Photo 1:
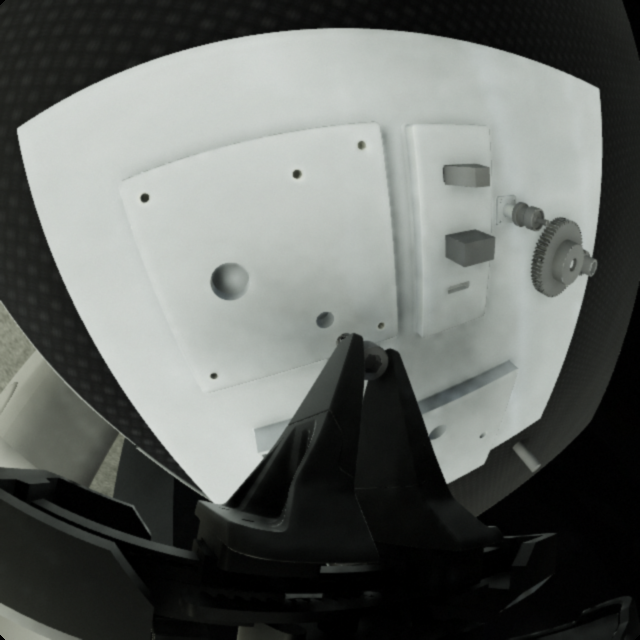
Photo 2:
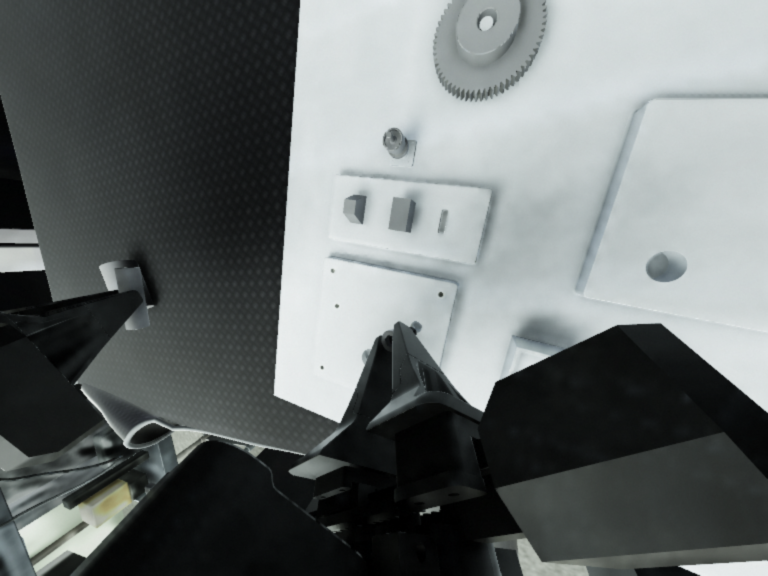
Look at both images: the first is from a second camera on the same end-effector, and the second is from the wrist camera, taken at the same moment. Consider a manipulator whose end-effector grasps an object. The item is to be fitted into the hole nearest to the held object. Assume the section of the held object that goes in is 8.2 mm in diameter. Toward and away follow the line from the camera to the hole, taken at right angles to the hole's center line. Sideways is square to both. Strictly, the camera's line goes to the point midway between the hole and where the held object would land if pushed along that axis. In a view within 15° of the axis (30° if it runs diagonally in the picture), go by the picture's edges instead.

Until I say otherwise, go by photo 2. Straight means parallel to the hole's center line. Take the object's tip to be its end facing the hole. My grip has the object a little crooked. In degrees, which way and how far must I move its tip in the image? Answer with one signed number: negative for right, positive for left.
14°

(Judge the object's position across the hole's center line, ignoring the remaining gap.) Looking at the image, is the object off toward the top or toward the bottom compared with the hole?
It's off toward the top of the image.

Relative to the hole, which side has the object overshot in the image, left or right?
Right

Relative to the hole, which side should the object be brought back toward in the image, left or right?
Left

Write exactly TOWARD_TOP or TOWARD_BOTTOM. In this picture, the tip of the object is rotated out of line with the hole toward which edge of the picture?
TOWARD_BOTTOM
